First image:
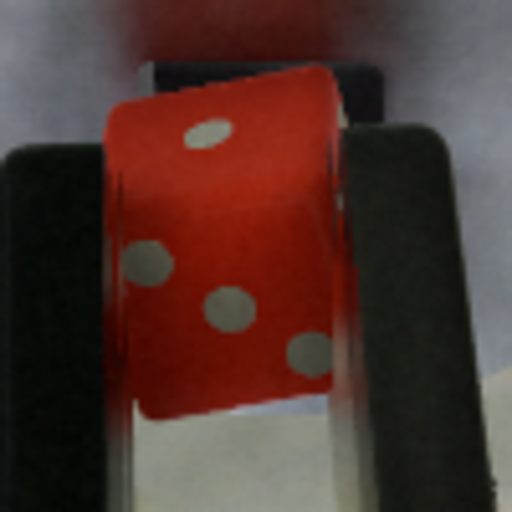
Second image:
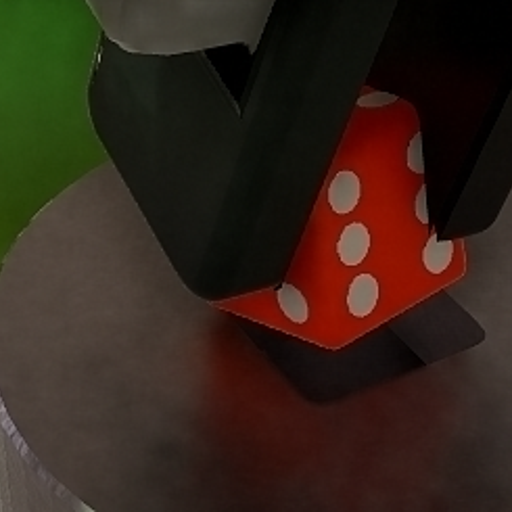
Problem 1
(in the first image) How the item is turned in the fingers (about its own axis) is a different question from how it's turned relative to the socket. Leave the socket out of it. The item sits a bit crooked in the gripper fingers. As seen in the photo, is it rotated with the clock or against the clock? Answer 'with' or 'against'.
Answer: against
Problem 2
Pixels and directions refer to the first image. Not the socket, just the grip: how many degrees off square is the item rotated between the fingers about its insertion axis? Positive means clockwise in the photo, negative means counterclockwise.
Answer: -13°
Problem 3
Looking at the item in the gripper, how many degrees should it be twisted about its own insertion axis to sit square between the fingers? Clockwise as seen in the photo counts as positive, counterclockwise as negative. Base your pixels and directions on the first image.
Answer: 13°
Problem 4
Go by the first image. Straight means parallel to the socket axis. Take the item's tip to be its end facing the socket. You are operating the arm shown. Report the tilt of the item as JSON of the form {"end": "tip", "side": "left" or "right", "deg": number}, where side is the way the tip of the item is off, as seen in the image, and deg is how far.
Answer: {"end": "tip", "side": "right", "deg": 2}
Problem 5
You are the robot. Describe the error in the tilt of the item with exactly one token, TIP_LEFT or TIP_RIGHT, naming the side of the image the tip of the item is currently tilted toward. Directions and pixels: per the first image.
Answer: TIP_RIGHT
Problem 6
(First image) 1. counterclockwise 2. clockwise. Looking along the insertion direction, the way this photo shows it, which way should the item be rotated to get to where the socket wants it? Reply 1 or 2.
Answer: 2
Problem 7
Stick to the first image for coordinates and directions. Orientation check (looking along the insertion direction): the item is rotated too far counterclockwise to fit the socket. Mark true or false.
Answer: True
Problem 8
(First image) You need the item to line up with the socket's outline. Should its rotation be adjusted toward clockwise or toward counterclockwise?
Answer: It should be adjusted toward clockwise.
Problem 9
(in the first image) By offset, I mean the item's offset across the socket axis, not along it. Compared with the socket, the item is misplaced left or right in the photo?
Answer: Left
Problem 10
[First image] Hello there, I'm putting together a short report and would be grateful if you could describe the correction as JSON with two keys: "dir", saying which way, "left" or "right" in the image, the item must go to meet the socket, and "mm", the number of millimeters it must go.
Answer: {"dir": "right", "mm": 1.0}
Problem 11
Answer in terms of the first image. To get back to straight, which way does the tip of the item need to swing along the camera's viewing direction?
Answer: Toward the camera
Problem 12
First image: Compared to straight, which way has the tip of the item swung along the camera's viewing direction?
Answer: Away from the camera
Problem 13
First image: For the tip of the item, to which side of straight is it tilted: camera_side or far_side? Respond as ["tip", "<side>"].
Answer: ["tip", "far_side"]
